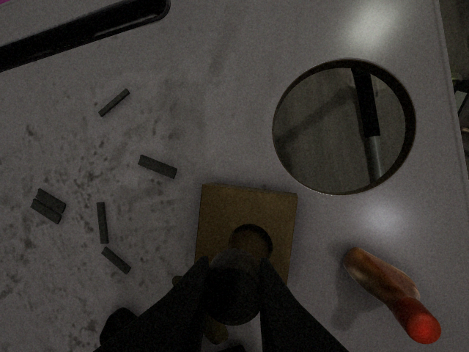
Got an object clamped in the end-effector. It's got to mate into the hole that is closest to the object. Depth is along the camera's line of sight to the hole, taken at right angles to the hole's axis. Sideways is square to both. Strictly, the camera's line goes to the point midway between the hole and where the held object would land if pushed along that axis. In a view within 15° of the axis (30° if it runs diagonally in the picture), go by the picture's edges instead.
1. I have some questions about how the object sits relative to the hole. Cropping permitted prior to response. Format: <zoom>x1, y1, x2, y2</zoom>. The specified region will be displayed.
<zoom>170, 190, 310, 330</zoom>
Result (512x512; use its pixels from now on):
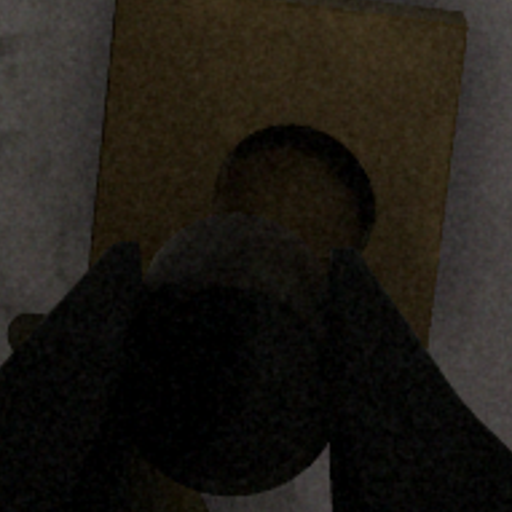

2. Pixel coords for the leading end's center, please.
[236, 306]

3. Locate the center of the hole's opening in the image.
[292, 205]

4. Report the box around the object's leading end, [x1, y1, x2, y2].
[141, 212, 332, 400]

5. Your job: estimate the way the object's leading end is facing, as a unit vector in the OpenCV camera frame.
[0.04, -0.02, 1.00]

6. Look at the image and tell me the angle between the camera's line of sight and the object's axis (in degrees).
23.2 deg

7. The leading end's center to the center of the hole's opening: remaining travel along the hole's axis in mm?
32.4 mm

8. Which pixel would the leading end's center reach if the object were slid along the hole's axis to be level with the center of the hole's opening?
[278, 220]

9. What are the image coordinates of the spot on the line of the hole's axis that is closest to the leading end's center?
[254, 288]

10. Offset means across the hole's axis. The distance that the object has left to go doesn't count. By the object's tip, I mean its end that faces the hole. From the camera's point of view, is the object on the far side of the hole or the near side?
The far side

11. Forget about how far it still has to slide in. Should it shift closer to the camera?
Yes

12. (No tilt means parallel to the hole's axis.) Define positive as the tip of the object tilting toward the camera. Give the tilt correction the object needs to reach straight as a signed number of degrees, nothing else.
4.9

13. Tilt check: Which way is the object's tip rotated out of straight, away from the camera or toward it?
The tip is rotated 4.9° away from the camera.

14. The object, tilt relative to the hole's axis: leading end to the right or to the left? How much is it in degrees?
left, 8.5 deg

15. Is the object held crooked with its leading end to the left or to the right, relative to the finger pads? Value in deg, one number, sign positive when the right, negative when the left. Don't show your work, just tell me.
0.3
